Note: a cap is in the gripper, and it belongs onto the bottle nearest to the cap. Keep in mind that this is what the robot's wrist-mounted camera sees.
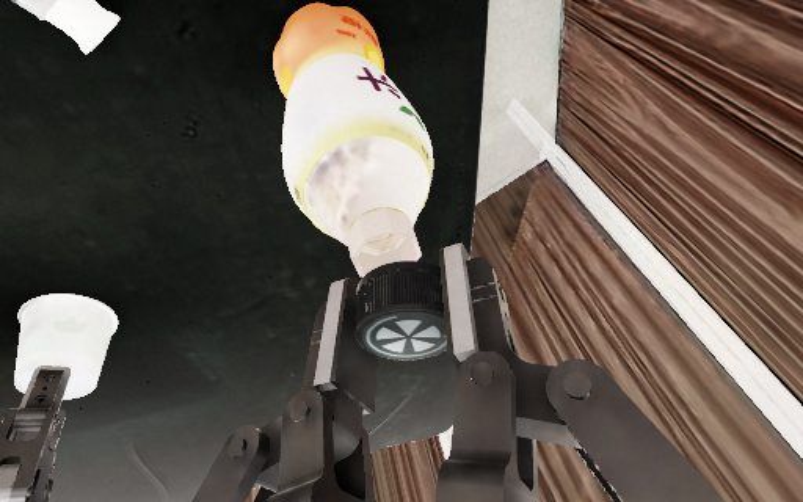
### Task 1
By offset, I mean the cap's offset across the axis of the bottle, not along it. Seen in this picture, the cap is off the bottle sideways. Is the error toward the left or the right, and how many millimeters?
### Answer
Toward the right, 3 mm
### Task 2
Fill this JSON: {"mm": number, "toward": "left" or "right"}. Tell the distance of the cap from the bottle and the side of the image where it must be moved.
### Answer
{"mm": 3, "toward": "left"}
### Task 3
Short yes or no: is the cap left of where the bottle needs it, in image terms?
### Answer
No
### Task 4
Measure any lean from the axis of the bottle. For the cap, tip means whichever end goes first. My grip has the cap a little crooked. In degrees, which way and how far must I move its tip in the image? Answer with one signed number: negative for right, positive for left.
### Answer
13.0°
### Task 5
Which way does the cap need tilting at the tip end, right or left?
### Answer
Left
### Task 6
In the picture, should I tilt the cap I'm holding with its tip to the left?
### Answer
Yes
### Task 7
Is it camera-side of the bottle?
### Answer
Yes.
